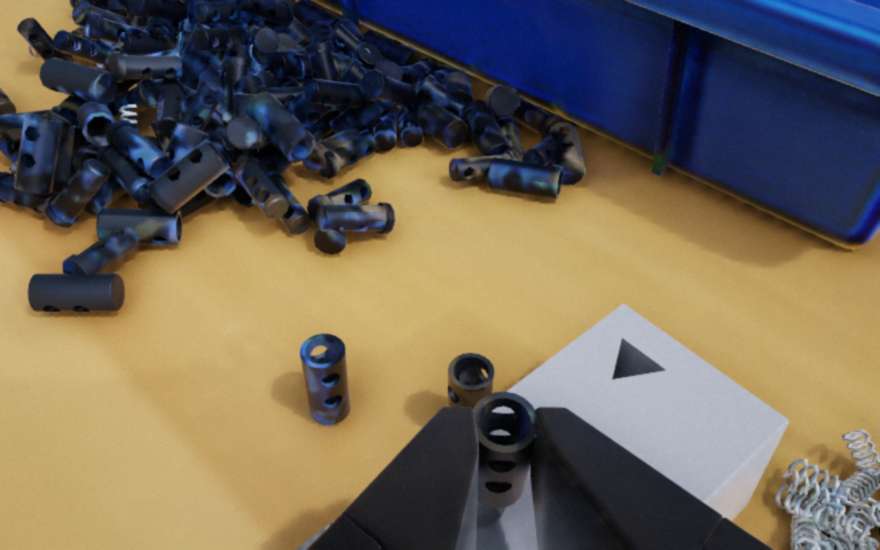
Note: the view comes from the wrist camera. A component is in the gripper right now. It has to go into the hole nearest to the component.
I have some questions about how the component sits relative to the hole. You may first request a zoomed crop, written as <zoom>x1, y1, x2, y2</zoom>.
<zoom>310, 280, 580, 550</zoom>
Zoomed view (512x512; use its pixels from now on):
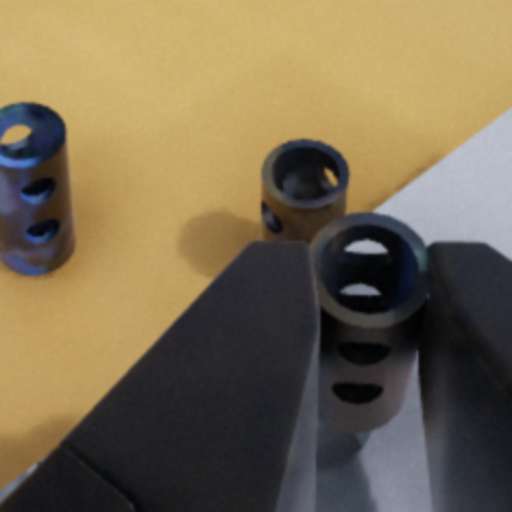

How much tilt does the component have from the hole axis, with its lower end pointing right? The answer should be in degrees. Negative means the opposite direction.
-1.3

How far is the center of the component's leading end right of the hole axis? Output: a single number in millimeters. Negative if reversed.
3

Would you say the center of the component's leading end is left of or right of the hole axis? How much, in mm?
3 mm right

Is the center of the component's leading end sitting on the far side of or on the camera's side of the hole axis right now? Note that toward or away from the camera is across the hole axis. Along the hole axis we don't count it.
Camera's side

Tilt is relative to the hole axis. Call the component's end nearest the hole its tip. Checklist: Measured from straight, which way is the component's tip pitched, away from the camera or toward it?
The tip is pitched 7.5° away from the camera.
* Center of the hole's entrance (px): (305, 405)
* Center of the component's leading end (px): (352, 380)
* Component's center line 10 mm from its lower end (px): (360, 322)
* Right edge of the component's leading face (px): (409, 386)
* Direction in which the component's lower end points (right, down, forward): [-0.01, 0.61, 0.80]
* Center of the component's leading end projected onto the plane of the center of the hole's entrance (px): (347, 431)
